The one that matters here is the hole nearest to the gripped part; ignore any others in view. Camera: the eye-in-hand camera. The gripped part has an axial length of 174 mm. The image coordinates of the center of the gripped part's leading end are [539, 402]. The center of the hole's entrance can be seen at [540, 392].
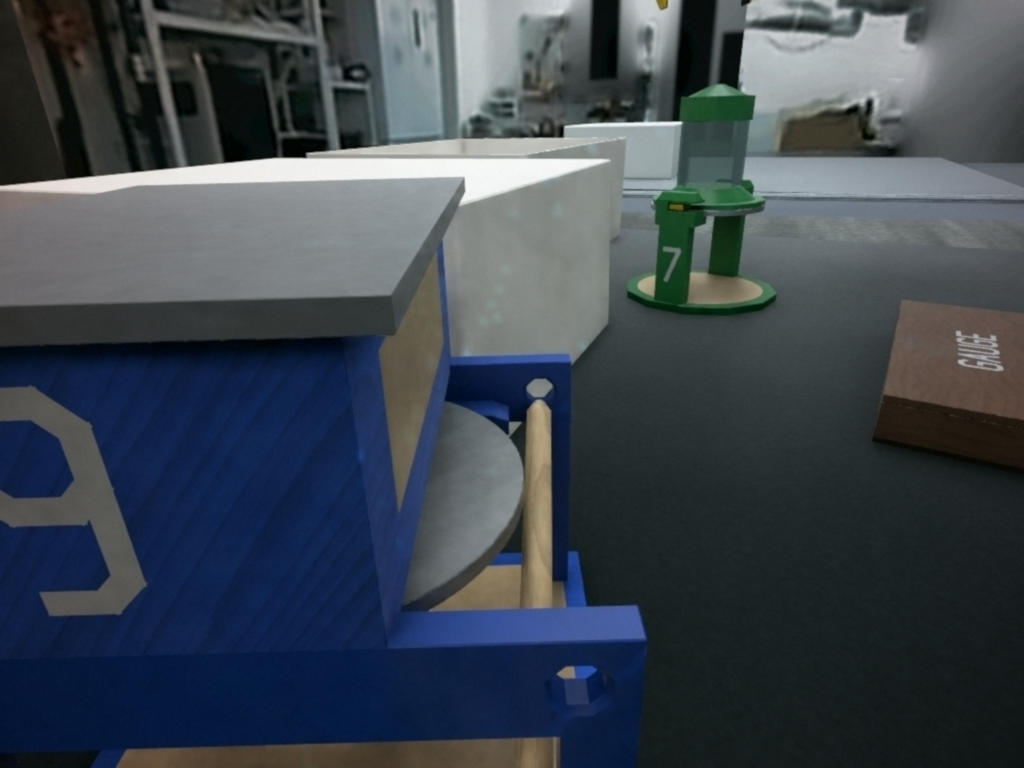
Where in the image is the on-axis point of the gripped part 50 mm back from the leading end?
[537, 517]
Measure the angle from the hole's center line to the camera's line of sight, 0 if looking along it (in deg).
26°
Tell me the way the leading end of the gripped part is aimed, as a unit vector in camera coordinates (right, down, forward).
[0.04, -0.63, 0.78]
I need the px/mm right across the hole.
2.9
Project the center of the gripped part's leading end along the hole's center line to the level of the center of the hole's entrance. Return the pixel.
[538, 399]
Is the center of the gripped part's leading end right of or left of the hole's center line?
left
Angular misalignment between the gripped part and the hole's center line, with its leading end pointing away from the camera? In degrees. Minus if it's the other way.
-14
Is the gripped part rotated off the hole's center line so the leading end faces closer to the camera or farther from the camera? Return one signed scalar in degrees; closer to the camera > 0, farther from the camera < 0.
14
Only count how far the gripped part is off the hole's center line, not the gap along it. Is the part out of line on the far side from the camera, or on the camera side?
On the far side from the camera, 2.7 mm.
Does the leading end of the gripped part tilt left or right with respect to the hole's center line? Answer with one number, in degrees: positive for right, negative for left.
5
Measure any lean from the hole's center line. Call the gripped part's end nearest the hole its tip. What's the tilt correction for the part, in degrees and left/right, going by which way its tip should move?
5° left
